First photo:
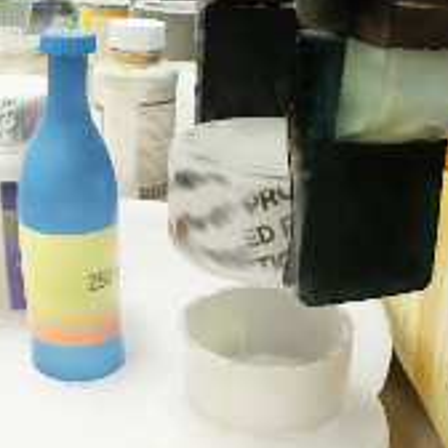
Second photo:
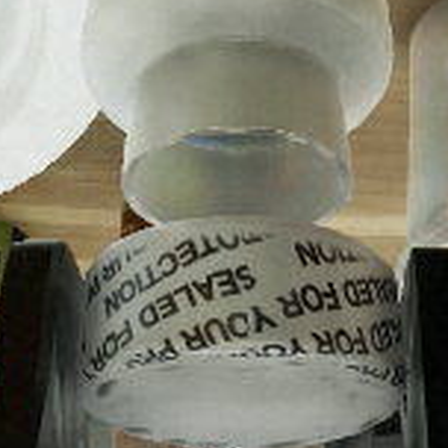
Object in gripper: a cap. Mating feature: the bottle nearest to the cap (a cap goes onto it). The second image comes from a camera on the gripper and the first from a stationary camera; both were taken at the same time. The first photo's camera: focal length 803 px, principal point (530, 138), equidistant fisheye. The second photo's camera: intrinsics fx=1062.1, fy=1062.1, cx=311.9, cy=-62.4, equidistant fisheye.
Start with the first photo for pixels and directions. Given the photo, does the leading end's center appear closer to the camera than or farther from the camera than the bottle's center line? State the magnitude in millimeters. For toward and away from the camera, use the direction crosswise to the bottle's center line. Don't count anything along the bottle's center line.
Farther, 0.5 mm
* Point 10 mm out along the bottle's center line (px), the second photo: (237, 257)
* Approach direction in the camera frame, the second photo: [-0.05, -0.72, 0.69]
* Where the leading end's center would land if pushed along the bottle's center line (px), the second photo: (239, 183)
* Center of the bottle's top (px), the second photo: (237, 191)
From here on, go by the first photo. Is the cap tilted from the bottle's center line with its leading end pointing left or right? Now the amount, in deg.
0°
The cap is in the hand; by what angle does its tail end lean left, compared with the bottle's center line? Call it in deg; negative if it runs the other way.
0
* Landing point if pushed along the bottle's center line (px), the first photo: (278, 321)
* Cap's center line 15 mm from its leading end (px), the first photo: (285, 155)
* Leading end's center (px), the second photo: (241, 283)
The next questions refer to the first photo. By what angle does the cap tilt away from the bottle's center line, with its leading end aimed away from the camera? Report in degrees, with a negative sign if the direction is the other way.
-1
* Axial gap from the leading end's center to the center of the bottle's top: 14.8 mm
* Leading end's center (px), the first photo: (280, 242)
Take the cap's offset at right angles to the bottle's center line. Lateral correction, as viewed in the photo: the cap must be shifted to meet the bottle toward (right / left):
Left
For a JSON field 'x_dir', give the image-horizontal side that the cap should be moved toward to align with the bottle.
left
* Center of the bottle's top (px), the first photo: (266, 321)
